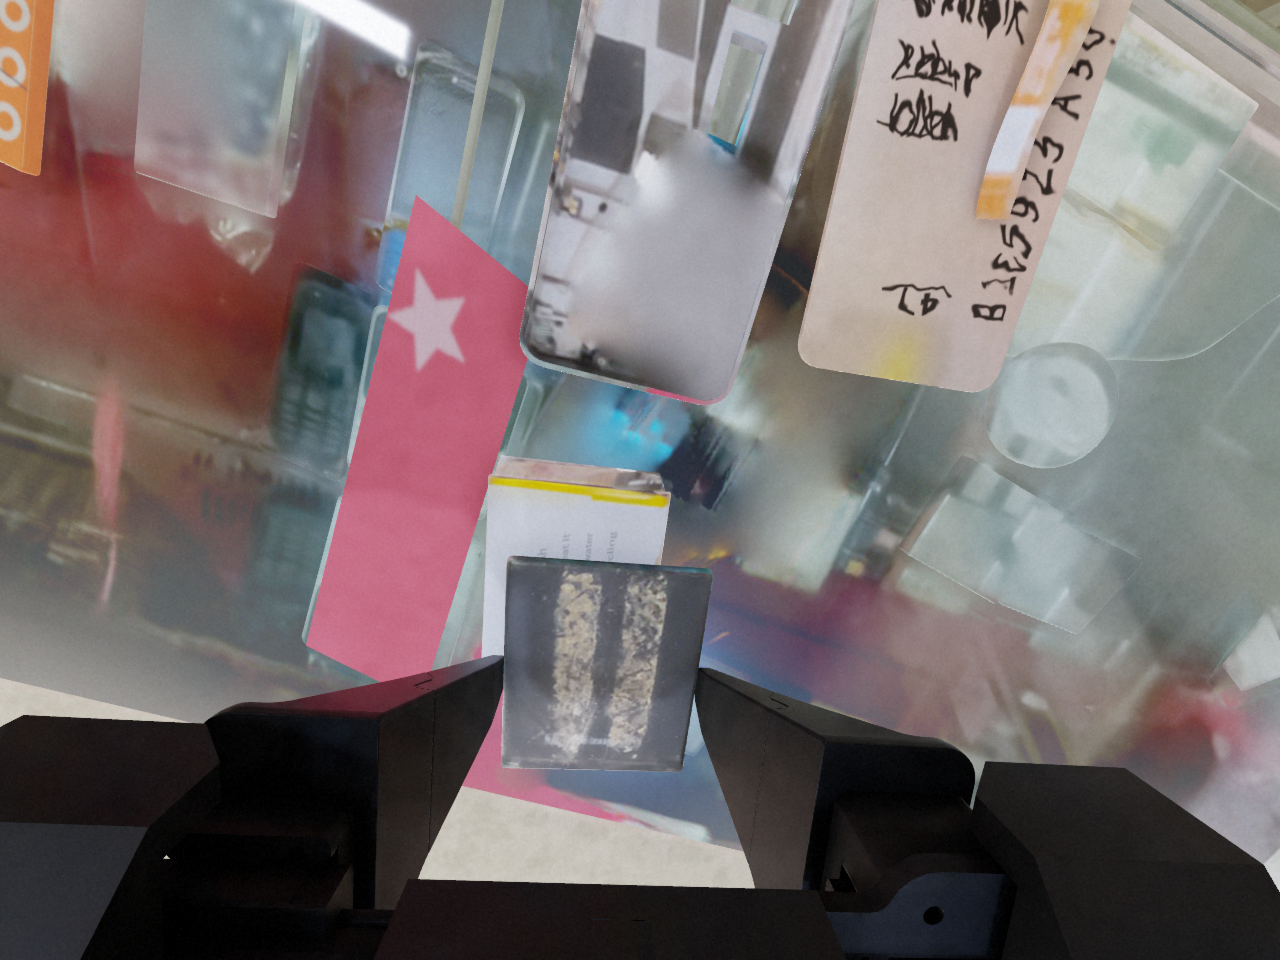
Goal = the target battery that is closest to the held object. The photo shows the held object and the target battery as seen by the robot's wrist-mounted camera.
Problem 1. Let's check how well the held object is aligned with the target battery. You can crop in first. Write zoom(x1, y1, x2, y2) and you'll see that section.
zoom(380, 370, 890, 880)
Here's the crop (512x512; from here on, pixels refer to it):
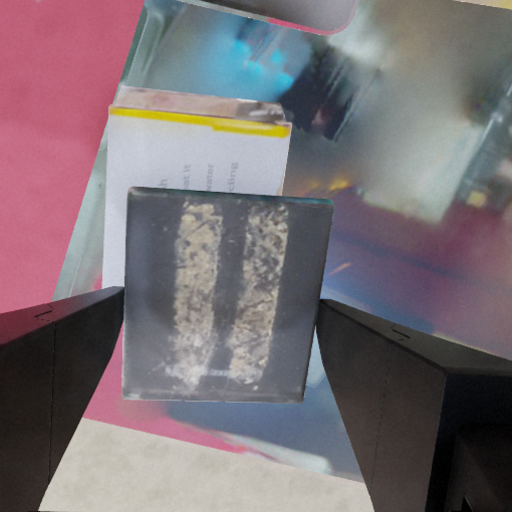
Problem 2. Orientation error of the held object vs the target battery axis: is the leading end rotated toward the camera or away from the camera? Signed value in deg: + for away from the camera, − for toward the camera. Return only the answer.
1
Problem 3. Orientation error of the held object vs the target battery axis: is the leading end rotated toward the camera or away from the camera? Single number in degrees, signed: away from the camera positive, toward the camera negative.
1
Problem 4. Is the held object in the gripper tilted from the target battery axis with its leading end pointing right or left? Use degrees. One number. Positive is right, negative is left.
0
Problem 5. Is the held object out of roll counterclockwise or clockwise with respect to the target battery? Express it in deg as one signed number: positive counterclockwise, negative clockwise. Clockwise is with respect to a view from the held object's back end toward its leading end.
1
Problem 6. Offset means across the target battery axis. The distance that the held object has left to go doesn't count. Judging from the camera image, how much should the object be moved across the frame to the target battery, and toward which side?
12.3 mm toward the left
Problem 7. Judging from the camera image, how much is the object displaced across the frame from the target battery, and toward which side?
12.3 mm toward the right
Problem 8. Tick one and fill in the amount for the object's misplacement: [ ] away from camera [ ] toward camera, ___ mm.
Away from camera, 11.4 mm
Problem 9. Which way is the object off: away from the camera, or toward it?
away
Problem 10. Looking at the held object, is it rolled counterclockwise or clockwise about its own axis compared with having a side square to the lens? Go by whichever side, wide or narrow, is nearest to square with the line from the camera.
Clockwise
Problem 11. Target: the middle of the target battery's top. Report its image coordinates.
(191, 226)
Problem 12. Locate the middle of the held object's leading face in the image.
(223, 298)
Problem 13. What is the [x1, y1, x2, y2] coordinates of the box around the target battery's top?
[99, 106, 293, 327]
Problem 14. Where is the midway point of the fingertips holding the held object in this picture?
(227, 304)
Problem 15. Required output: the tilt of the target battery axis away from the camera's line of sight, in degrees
31°
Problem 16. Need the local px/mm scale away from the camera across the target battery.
2.5
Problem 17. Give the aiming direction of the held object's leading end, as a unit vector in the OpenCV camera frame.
[-0.07, -0.29, 0.95]
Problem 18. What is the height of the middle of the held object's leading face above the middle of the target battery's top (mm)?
22.8 mm
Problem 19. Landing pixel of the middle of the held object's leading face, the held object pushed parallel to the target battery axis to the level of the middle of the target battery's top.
(223, 256)
